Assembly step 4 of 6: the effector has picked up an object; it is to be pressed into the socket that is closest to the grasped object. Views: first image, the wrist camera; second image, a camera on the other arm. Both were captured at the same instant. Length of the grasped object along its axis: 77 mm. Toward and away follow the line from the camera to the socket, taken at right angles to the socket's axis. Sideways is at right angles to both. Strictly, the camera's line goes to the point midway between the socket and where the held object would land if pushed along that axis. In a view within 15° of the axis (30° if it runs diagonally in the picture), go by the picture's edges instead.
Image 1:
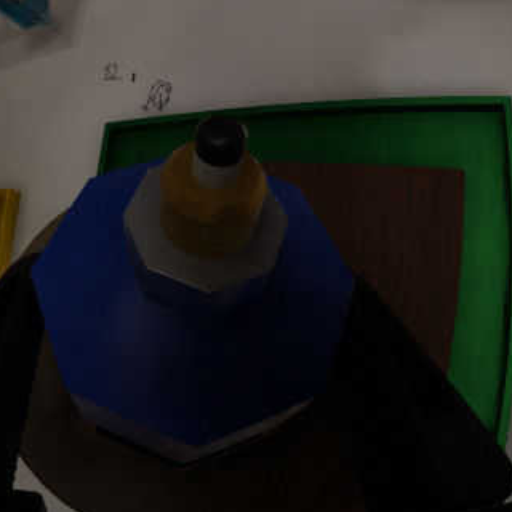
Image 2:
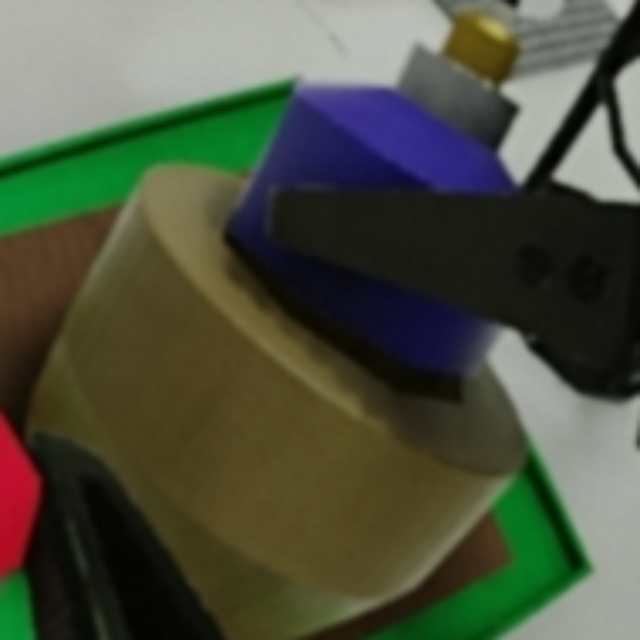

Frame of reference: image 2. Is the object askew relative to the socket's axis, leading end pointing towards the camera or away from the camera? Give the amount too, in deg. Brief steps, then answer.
If it were straight, the object would be seen about 74° from end-on
It's seen about 76° from end-on
Its back end leans 76 - 74 = 2° away from the camera, so its leading end points towards the camera
Answer: 2° towards
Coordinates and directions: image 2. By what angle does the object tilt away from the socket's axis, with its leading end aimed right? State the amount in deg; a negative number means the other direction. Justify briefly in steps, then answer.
Leading end at (354, 285)
50 mm back along its center line: (457, 95)
If it were straight, that would be at (470, 104)
The difference has a component of 15.6 px left
At about 4.74 px/mm, that's 15.6 / 4.74 = 3.3 mm
Its back end leans asin(3.3 / 50) = 4° that way, so its leading end points right
Answer: 4
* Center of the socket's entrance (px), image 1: (184, 339)
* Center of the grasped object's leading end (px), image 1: (185, 333)
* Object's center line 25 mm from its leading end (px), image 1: (193, 294)
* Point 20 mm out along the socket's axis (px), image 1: (188, 317)
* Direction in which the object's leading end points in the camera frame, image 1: [-0.02, 0.51, 0.86]
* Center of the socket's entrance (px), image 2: (348, 299)
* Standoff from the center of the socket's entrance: 3.7 mm
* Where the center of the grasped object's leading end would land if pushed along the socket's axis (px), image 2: (346, 297)
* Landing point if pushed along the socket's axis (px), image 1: (184, 337)
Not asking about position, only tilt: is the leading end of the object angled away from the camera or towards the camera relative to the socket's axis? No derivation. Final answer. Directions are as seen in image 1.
Towards
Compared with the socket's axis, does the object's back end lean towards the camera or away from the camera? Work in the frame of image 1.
Away
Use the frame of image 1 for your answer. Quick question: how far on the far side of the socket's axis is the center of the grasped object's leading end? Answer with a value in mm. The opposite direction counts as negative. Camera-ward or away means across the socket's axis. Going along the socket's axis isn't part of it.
0.7
